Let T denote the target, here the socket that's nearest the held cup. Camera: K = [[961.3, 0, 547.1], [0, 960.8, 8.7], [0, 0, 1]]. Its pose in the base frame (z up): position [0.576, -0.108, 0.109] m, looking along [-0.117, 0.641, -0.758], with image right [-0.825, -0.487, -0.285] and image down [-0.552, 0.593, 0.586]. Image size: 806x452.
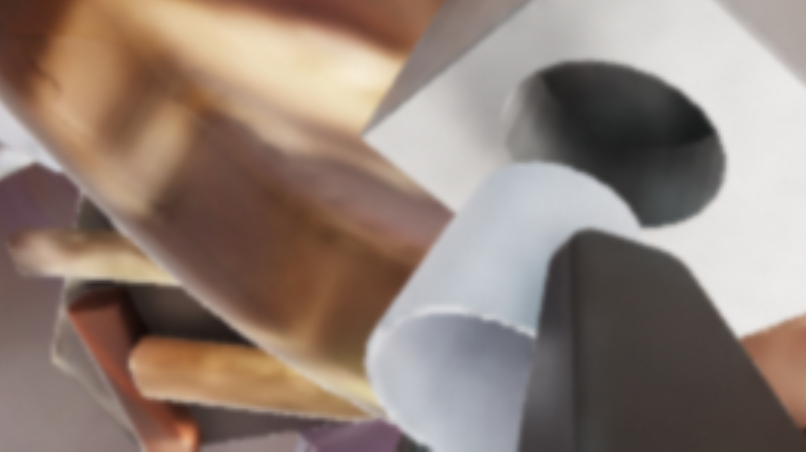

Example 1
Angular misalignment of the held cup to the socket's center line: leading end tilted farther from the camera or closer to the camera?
Farther
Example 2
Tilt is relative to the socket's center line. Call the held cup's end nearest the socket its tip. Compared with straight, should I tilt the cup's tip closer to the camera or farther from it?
Closer to the camera.
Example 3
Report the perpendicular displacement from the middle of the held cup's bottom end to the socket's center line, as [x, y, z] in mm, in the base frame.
[0.4, -8.4, 0.0]
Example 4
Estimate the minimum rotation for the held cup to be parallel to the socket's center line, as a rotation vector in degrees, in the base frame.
[-4, -3, 0]
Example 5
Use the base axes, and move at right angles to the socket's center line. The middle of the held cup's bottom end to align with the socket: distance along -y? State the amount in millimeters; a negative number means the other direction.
8
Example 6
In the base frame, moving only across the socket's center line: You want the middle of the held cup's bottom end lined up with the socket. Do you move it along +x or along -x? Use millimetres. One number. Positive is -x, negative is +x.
0
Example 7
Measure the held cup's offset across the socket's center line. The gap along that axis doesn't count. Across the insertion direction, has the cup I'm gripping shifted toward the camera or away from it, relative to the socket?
It has shifted away from the camera.
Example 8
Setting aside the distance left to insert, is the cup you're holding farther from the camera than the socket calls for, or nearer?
Farther
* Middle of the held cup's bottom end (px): (555, 233)
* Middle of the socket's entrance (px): (610, 149)
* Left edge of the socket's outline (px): (502, 110)
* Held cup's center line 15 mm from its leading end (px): (506, 358)
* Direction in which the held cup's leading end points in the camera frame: [0.29, -0.51, 0.81]
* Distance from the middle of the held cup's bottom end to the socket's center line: 8 mm
